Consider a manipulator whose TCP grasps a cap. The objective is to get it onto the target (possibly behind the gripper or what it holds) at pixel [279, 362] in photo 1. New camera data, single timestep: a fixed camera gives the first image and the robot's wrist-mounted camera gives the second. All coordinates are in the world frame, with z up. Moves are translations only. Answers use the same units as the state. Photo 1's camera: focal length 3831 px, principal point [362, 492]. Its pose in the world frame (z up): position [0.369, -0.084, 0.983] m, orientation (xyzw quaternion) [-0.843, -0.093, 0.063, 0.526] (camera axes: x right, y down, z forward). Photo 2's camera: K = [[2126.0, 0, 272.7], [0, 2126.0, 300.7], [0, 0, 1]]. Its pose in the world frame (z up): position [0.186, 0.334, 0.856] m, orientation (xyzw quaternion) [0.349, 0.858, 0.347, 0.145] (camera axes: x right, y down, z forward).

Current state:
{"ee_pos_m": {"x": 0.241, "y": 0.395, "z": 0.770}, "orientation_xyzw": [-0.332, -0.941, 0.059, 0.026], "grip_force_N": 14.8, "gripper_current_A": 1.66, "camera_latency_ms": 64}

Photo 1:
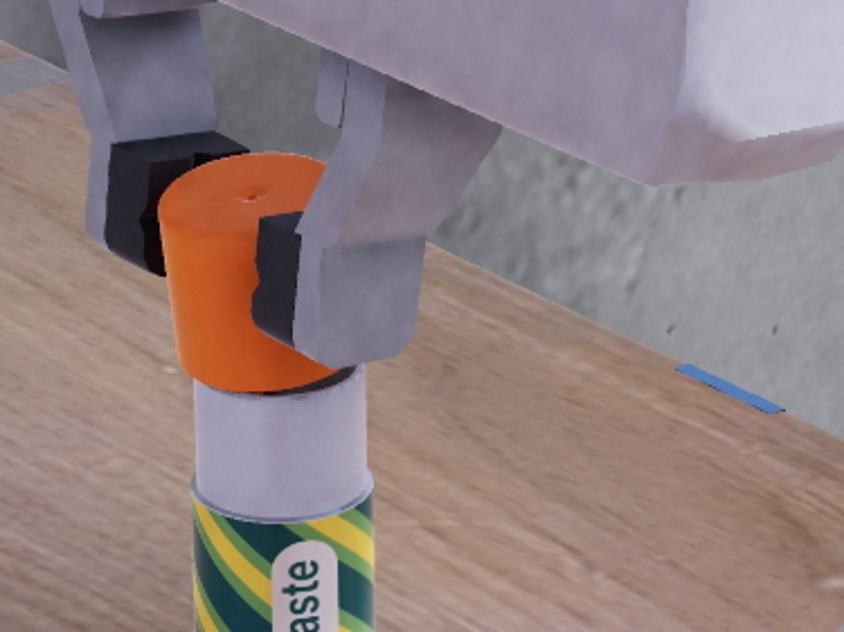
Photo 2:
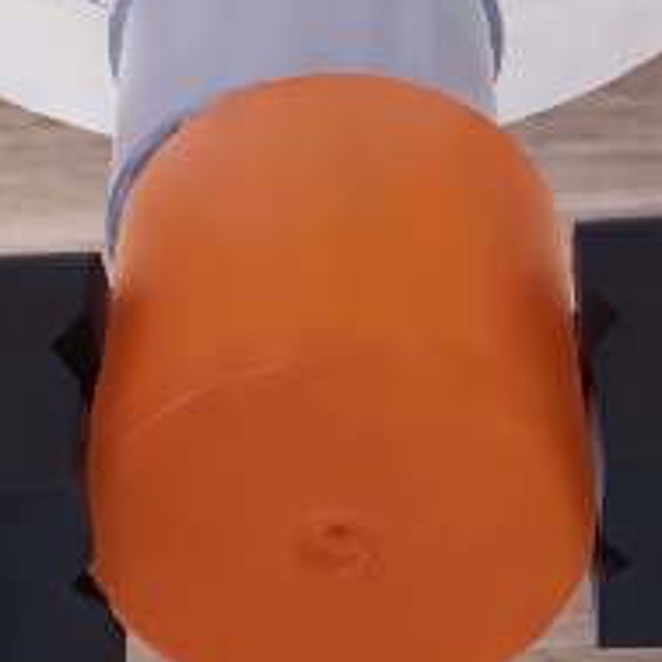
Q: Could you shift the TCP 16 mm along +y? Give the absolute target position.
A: {"x": 0.241, "y": 0.411, "z": 0.770}

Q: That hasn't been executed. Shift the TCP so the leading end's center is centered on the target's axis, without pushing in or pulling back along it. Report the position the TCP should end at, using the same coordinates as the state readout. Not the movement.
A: {"x": 0.242, "y": 0.394, "z": 0.770}
